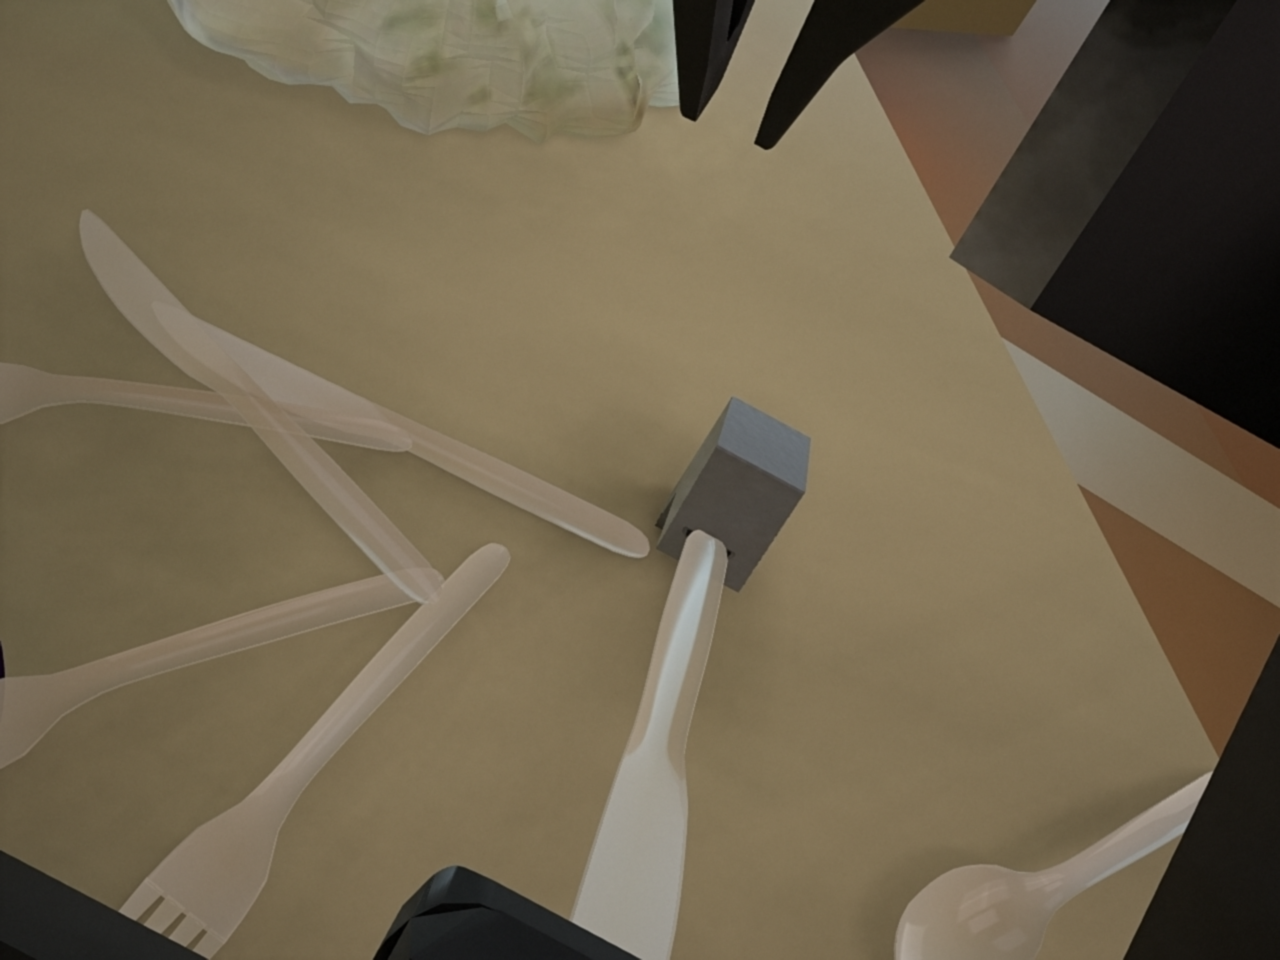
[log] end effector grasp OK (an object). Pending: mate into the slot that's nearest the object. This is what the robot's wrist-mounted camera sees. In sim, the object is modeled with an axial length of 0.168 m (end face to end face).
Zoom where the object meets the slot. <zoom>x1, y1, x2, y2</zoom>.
<zoom>620, 480, 780, 640</zoom>
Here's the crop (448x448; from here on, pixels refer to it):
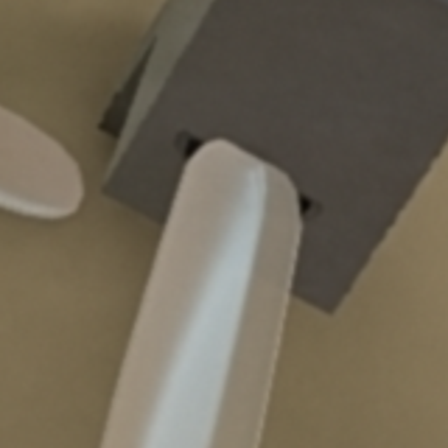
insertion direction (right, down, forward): [0.19, -0.42, 0.89]
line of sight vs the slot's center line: 30°

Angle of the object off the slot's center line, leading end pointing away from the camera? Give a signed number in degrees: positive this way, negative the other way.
2

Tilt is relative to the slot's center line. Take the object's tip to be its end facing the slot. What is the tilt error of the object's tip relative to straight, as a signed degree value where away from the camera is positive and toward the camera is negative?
+2°
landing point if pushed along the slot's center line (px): x=250, y=153
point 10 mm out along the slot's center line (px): x=227, y=238
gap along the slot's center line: 0.6 mm
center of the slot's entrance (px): x=242, y=185

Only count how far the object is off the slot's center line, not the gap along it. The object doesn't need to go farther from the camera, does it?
Yes, it does.
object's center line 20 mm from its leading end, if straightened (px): x=220, y=264
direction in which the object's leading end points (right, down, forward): [0.17, -0.39, 0.91]
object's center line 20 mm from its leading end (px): x=225, y=257
